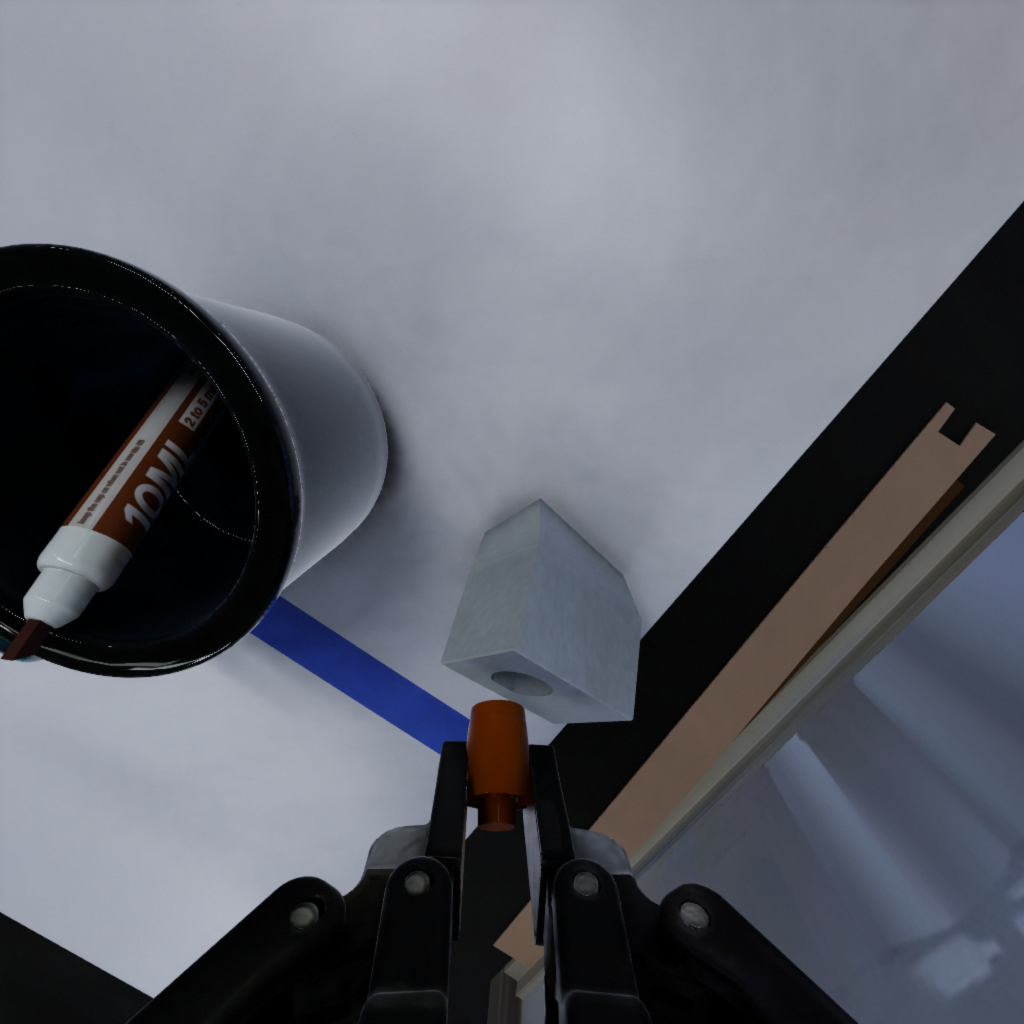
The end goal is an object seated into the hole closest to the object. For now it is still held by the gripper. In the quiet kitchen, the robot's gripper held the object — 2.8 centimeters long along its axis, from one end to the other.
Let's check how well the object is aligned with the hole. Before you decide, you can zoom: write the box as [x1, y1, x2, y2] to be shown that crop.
[360, 620, 650, 910]
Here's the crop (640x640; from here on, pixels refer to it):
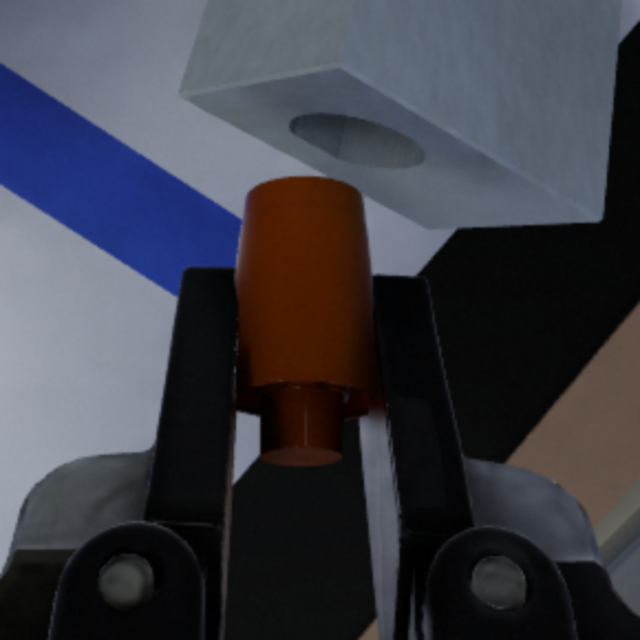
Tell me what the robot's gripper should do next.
Swing the object's rear end 13° to the left and 7° away from the viewer, pivoting on its leading end. Move the object 4.9 mm to the right and 4.4 mm away from the viewer. Then slide it straight in.
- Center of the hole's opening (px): (356, 142)
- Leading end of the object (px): (304, 198)
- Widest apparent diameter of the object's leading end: 120 px
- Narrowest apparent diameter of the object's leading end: 47 px
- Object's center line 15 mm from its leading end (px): (302, 326)
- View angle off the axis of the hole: 72°
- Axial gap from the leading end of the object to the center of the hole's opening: 10.0 mm
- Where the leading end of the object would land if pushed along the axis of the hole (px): (322, 122)
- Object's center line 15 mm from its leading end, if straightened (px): (274, 326)
